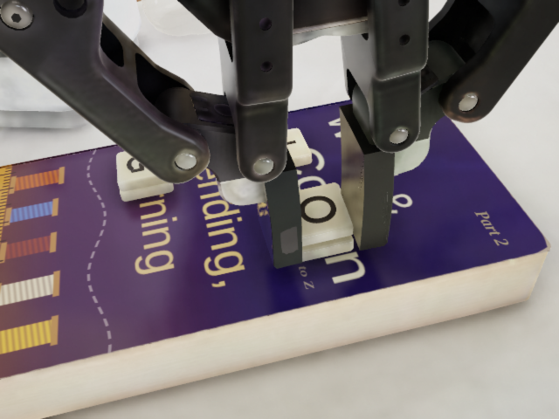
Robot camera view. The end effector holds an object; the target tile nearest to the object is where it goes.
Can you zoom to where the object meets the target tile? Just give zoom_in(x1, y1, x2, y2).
zoom_in(260, 150, 410, 300)
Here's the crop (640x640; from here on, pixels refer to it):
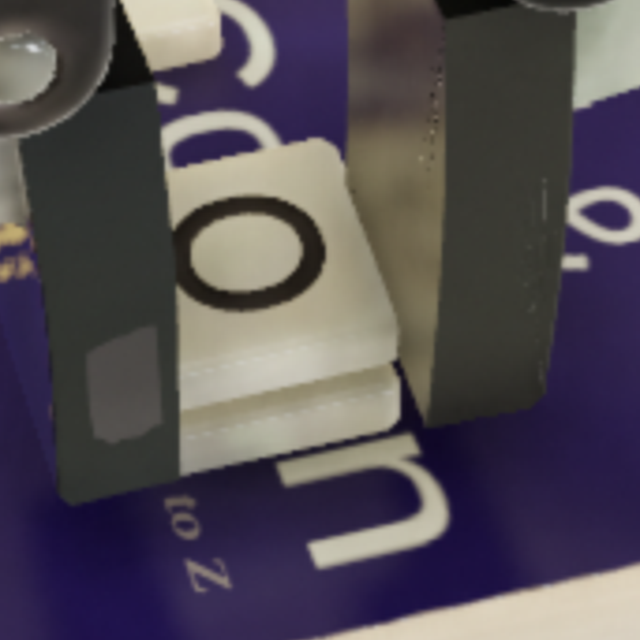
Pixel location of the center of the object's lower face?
[244, 288]
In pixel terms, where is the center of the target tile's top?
[246, 328]
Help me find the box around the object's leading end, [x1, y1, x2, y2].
[88, 165, 408, 419]
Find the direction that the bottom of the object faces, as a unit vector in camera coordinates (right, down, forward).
[0.05, 0.61, 0.79]
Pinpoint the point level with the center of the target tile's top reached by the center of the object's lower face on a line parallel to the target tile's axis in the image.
[247, 346]
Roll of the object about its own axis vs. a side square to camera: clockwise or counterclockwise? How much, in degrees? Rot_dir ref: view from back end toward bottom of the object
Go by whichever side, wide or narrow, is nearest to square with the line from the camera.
Counterclockwise, 16°
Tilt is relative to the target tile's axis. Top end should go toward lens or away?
away
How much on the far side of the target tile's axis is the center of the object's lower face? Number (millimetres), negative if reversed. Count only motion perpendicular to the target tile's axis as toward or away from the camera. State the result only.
-2
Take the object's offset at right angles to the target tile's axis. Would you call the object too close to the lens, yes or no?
Yes
